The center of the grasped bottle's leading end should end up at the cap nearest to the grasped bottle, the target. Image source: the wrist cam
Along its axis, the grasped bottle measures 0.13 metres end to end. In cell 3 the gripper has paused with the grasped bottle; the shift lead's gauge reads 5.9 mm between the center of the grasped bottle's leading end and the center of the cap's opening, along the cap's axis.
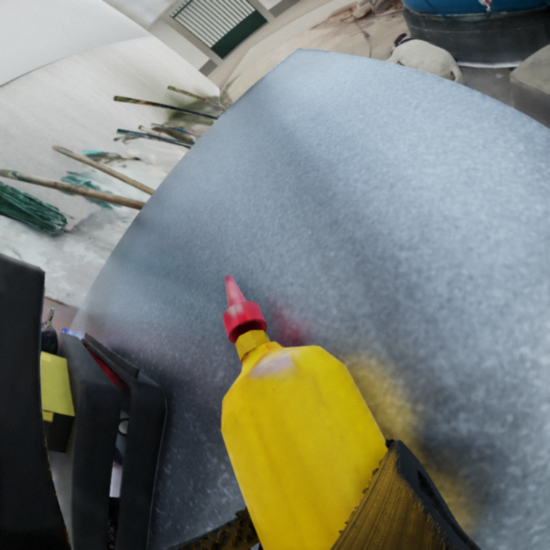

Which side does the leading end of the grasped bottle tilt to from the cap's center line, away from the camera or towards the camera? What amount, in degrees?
away, 1 degree
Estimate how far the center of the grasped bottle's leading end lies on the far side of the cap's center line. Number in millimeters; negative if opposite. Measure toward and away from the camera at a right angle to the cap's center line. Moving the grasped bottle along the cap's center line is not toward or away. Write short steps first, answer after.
Leading end at [251, 339], cap at [247, 332]
Gap along the axis ≈ 5.9 mm
Pushed straight in, it lands at [247, 329]
Its miss has a component of 2.3 px towards the camera
Scale that way ≈ 1.16 px/mm
Offset = 2.3 / 1.16 = 2.0 mm
Answer: -2.0
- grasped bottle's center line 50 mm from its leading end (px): [291, 444]
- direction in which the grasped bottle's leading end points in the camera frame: [-0.33, -0.66, 0.68]
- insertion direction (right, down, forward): [-0.34, -0.67, 0.66]
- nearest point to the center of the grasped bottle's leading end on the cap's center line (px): [251, 342]
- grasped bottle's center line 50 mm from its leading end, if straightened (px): [293, 444]
